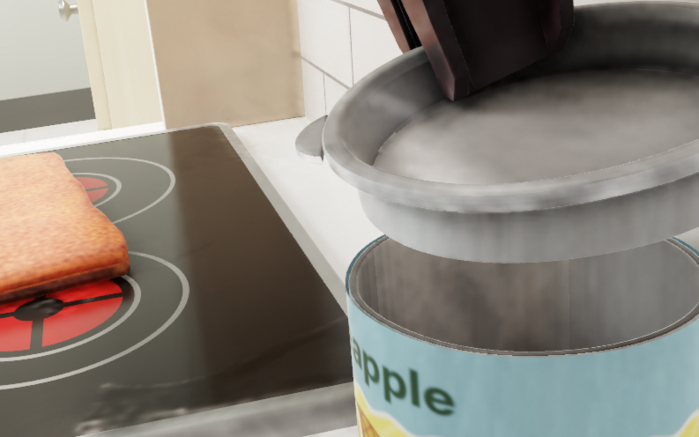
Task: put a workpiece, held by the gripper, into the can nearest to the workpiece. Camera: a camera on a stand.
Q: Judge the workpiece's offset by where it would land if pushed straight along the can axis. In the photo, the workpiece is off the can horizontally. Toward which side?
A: The right side

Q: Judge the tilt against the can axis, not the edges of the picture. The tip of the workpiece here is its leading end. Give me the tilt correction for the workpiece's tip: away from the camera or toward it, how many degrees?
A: Toward the camera, 9°

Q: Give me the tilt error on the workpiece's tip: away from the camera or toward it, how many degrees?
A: Away from the camera, 9°

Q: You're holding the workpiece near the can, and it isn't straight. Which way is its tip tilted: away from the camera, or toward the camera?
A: away

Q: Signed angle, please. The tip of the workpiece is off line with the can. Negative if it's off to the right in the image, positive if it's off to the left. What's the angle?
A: -8°

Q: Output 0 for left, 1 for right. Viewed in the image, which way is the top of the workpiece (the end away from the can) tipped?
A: 0

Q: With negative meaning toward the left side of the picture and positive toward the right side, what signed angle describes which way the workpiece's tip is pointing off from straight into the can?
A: +8°

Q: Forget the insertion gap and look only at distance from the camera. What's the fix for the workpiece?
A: Move it away from the camera.

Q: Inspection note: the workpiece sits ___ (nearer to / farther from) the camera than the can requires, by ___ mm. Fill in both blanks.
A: Nearer to, 23.3 mm
